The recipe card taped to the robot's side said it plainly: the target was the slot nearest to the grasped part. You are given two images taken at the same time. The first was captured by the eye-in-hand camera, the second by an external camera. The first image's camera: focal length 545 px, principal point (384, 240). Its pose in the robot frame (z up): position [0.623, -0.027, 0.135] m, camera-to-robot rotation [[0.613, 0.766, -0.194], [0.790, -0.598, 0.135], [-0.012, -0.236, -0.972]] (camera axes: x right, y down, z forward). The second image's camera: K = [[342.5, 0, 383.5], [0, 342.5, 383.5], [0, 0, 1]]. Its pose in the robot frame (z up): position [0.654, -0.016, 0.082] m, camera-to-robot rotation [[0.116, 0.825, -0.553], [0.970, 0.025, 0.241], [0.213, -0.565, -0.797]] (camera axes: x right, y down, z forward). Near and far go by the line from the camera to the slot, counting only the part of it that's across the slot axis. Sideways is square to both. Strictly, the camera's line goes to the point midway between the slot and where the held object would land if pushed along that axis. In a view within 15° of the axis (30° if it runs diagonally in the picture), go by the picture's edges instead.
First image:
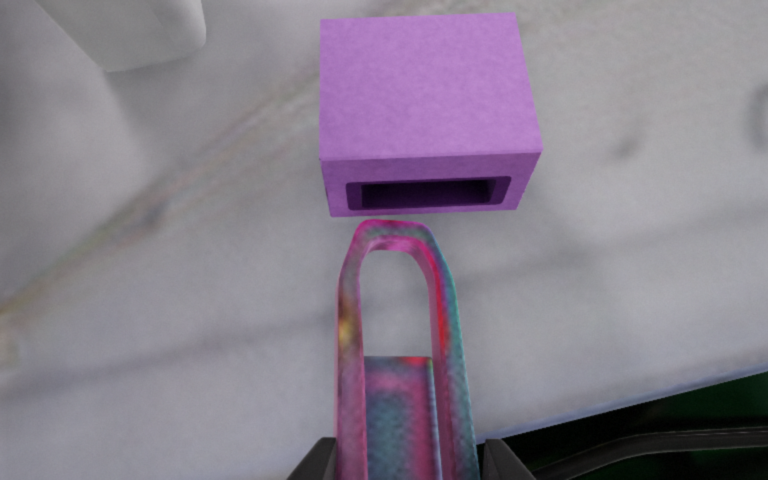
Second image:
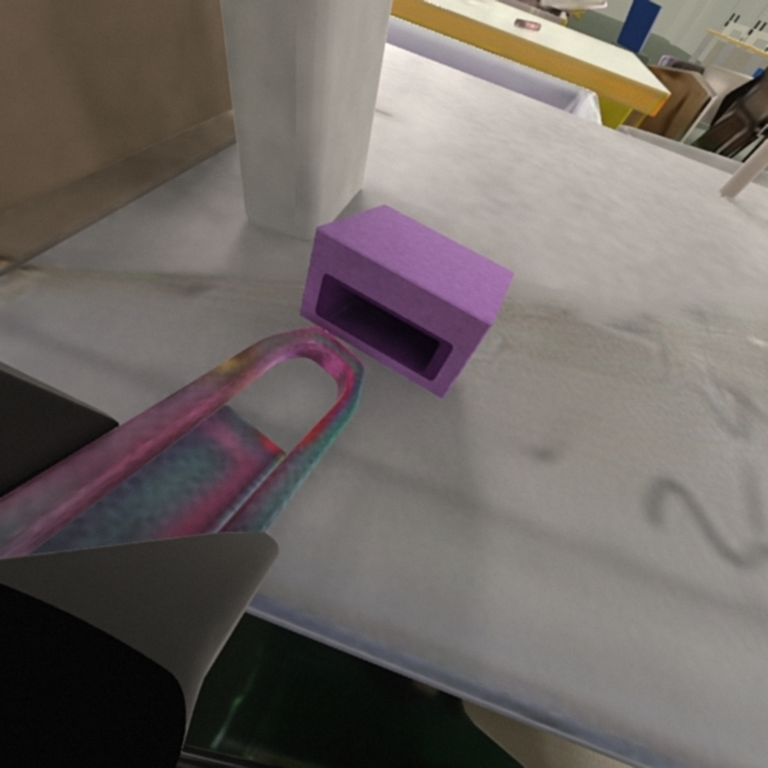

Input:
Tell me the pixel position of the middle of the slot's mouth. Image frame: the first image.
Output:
(427, 194)
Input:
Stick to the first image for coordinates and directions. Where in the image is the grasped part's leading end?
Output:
(391, 226)
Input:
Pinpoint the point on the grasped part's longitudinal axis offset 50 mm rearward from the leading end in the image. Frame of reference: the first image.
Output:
(405, 456)
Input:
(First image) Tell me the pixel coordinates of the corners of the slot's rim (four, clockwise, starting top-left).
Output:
(359, 184), (497, 179), (489, 202), (361, 207)
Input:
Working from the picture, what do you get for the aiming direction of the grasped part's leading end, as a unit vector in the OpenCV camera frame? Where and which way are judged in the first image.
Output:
[-0.05, -0.90, 0.43]
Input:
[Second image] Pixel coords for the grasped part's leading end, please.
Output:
(338, 352)
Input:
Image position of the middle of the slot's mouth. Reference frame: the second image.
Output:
(379, 328)
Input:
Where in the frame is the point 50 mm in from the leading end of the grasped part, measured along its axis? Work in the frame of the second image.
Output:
(170, 505)
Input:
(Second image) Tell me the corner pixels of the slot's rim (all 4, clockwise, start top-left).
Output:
(333, 281), (441, 342), (423, 373), (325, 316)
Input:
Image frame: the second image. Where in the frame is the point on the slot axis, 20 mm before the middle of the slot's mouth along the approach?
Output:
(336, 370)
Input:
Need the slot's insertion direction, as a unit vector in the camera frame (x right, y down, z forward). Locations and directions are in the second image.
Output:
[0.41, -0.53, 0.75]
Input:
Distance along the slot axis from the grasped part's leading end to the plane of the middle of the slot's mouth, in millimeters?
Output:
1.1 mm
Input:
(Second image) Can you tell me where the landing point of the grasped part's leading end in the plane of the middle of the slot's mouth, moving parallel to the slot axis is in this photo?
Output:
(340, 350)
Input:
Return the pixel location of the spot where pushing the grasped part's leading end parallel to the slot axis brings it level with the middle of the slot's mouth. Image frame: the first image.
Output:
(391, 222)
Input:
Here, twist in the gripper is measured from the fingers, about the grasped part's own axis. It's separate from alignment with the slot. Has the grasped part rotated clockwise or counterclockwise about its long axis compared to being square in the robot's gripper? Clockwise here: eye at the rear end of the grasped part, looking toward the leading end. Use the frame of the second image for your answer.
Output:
Clockwise
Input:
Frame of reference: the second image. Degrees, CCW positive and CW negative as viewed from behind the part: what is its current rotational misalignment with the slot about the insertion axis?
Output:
-13°
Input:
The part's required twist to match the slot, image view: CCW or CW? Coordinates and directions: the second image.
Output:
CCW
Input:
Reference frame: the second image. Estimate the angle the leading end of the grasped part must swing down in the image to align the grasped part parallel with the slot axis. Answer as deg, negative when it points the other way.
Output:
0
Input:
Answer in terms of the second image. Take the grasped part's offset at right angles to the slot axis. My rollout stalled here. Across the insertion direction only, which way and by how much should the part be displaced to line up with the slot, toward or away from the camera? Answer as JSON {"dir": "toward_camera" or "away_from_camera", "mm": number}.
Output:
{"dir": "toward_camera", "mm": 14.1}
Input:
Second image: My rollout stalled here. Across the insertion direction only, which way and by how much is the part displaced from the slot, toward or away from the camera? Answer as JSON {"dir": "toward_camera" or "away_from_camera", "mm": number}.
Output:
{"dir": "away_from_camera", "mm": 14.1}
